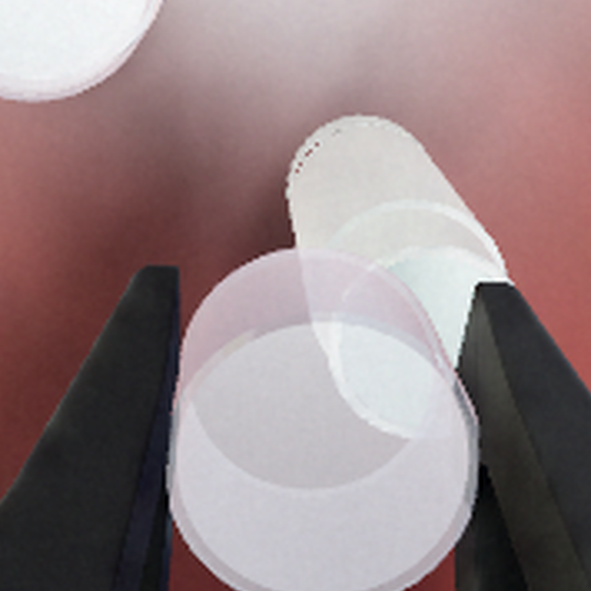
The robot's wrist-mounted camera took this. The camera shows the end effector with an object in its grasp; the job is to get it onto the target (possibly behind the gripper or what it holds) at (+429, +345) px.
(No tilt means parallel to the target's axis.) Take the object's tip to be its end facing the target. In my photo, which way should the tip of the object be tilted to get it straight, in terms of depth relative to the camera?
Toward the camera
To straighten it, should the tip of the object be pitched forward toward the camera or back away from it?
The tip should be pitched forward toward the camera.
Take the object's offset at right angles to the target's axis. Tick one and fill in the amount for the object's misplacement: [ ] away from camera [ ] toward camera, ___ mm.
Toward camera, 7.3 mm
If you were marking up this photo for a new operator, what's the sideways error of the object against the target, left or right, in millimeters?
Left, 12.4 mm
